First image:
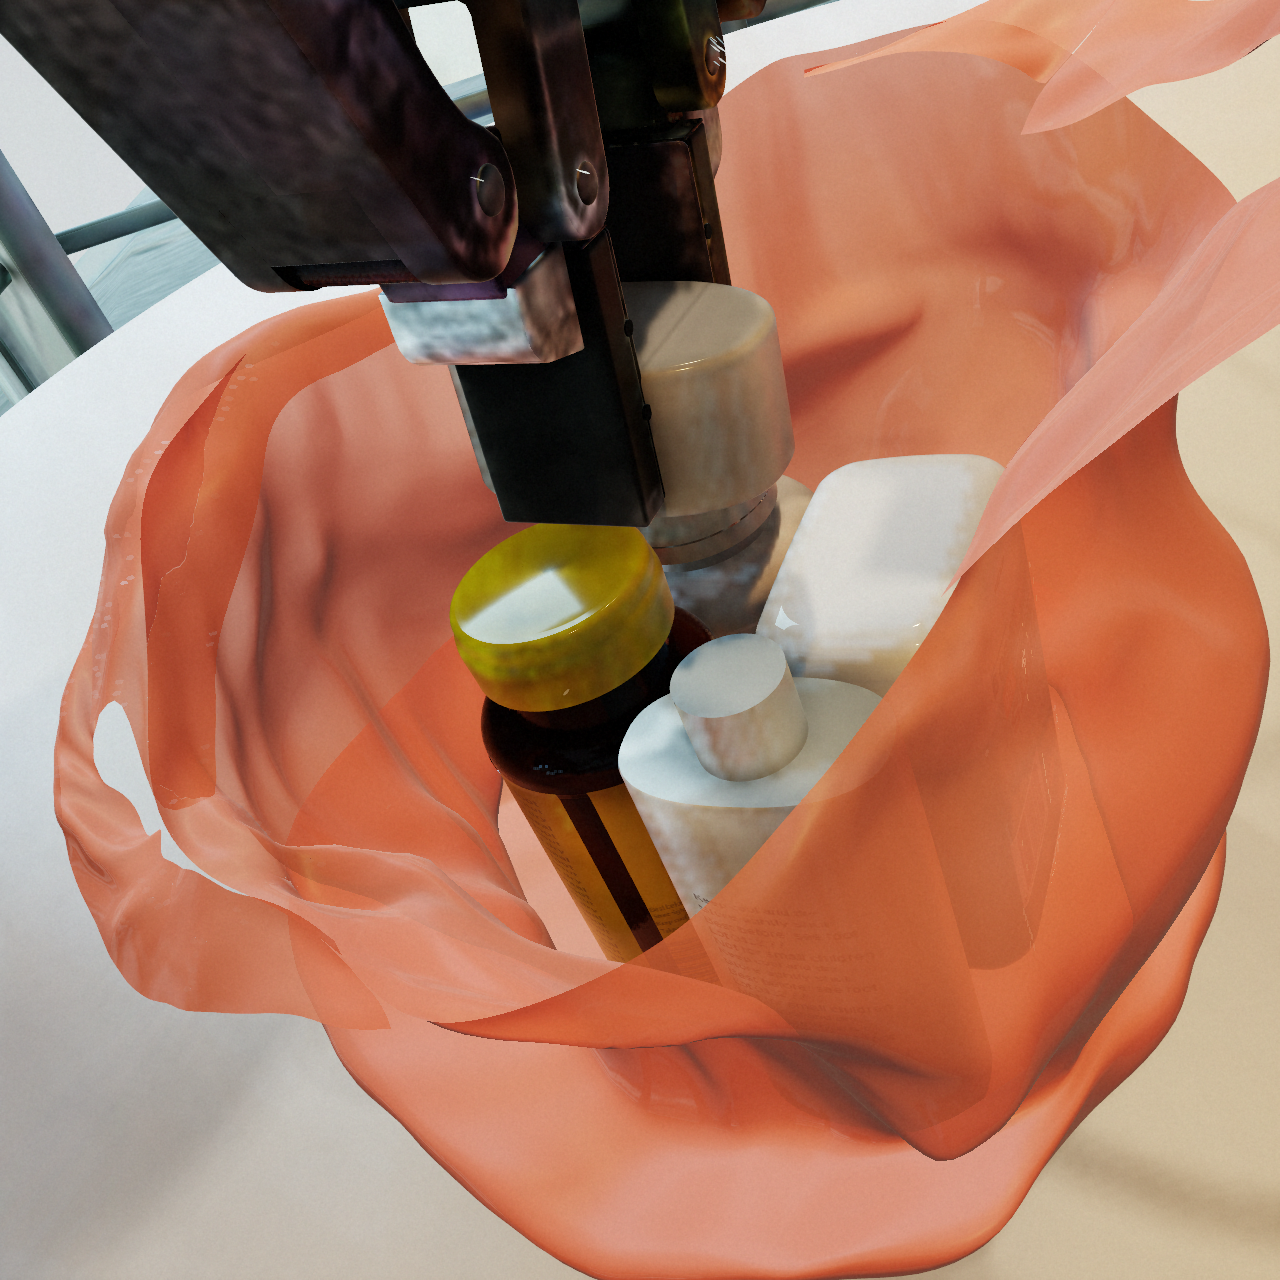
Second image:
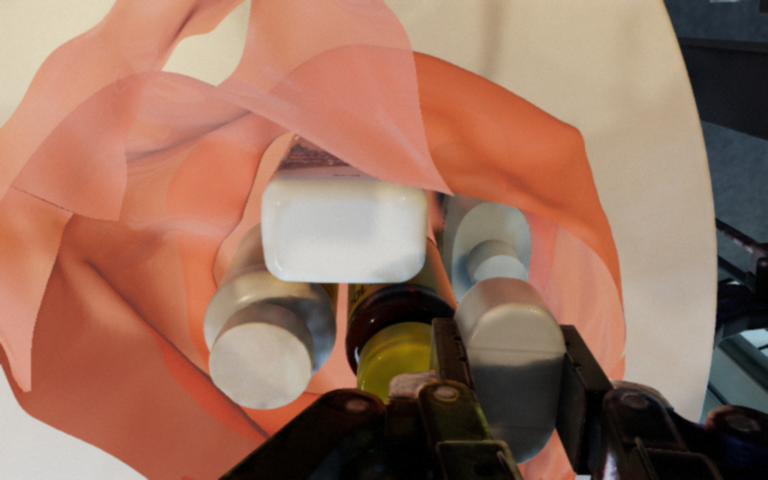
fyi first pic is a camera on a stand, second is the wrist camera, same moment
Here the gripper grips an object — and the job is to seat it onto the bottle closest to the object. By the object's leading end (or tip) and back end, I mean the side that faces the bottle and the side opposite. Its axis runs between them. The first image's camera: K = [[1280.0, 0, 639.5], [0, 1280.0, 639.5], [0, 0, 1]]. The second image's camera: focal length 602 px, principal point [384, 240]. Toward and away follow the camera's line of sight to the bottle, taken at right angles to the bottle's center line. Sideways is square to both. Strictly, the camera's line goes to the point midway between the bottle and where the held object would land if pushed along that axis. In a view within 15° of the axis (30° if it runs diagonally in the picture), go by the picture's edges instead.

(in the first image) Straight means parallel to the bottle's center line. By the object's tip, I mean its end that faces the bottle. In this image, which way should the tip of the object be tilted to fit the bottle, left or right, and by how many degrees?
Right, 7 degrees

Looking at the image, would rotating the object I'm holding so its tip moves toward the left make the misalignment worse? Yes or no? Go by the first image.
Yes

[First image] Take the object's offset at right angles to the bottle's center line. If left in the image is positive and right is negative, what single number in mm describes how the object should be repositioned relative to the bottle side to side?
-1 mm

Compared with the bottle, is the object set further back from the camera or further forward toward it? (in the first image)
Further back

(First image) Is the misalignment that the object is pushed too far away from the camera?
Yes

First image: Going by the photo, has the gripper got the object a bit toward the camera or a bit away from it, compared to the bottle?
A bit away from the camera, 10 mm.
